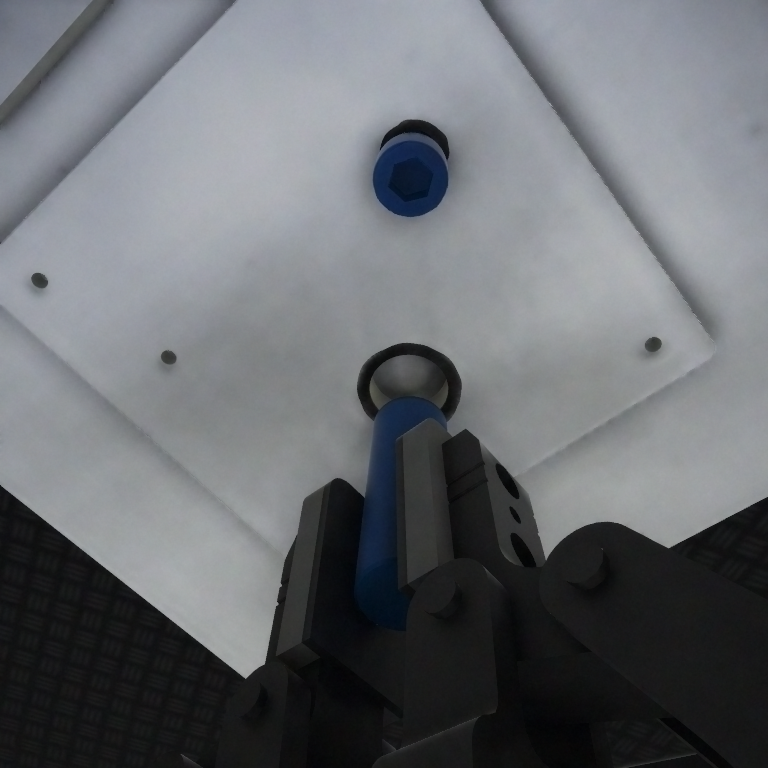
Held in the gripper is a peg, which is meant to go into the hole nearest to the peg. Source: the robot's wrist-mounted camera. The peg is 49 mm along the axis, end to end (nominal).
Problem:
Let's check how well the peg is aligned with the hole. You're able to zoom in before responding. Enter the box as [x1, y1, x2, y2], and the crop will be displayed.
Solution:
[290, 310, 500, 520]
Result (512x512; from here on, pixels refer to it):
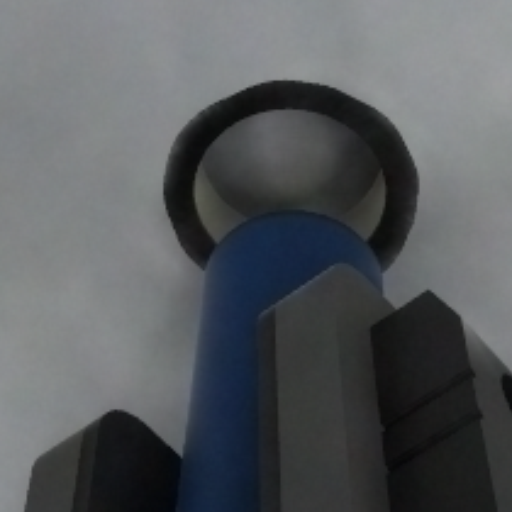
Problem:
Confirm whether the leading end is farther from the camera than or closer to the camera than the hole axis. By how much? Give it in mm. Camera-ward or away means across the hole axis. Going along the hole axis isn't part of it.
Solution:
farther, 4.9 mm
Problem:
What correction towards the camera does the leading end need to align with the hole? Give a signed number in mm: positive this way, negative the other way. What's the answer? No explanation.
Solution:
4.9
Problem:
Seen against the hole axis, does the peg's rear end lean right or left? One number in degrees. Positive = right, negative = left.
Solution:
0
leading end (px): x=293, y=285
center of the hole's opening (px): x=289, y=195
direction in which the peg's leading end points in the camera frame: [0.05, -0.48, 0.87]
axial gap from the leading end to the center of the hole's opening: 7.1 mm
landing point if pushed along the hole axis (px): x=294, y=243
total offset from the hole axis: 5.0 mm
